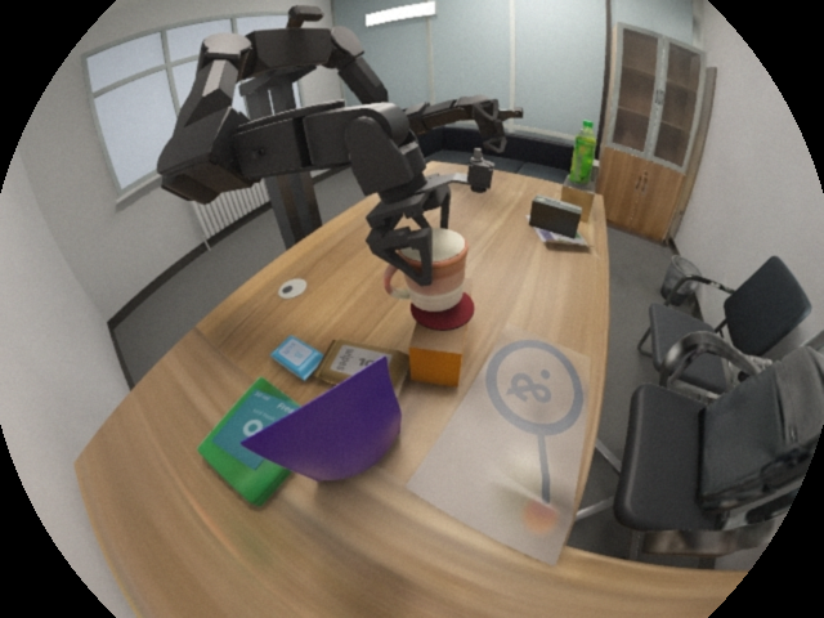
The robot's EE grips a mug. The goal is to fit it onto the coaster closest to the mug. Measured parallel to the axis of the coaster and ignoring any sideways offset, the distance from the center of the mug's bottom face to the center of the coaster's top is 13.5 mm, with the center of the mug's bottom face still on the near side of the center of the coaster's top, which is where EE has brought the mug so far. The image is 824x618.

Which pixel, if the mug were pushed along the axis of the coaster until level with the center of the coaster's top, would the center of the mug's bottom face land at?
[436, 300]
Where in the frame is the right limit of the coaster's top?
[474, 306]
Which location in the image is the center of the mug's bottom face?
[436, 293]
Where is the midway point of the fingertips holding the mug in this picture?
[435, 263]
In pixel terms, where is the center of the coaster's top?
[442, 305]
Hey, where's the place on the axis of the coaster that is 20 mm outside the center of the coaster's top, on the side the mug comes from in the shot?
[442, 295]
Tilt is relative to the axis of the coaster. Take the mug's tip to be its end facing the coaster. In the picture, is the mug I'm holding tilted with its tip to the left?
No
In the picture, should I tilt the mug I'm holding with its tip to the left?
Yes
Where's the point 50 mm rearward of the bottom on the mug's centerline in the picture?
[433, 264]
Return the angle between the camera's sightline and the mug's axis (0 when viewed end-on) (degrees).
50°
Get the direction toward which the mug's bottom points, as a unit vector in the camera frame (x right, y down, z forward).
[0.11, 0.73, 0.68]
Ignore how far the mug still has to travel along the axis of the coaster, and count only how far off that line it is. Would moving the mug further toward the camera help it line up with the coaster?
Yes
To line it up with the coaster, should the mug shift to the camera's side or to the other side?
the camera's side
